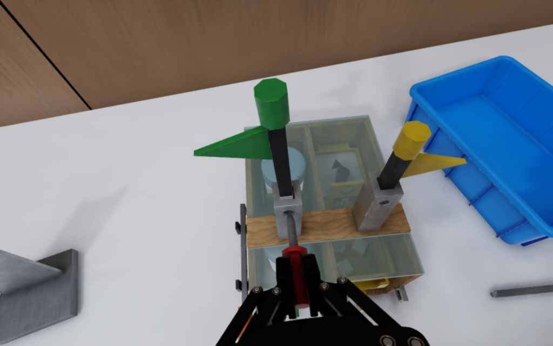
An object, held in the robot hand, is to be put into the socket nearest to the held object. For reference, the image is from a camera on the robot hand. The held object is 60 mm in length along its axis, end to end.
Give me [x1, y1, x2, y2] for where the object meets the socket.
[220, 170, 320, 270]
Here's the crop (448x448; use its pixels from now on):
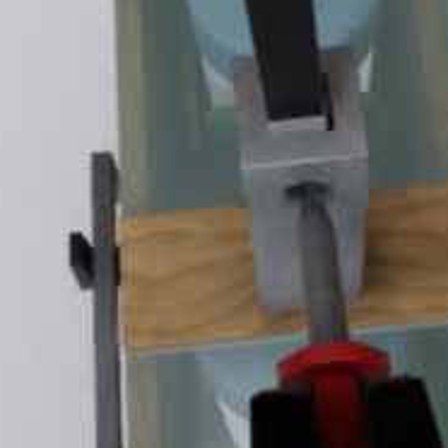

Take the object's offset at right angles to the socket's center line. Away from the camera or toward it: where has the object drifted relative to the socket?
Toward it

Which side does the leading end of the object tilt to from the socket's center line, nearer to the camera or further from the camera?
Further

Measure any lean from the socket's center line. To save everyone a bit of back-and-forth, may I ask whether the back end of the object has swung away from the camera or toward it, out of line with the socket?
Toward

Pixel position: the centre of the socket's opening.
(306,193)

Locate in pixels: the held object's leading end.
(311,201)

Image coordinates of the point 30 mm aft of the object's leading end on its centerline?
(334,385)

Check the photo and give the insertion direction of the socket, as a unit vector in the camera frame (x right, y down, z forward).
[-0.08, -0.84, 0.53]

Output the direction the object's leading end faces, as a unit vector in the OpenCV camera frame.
[-0.08, -0.77, 0.63]

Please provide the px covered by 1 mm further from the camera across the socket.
2.5

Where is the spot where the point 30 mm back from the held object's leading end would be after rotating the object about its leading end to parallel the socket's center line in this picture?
(334,393)

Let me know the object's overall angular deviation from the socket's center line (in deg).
7°
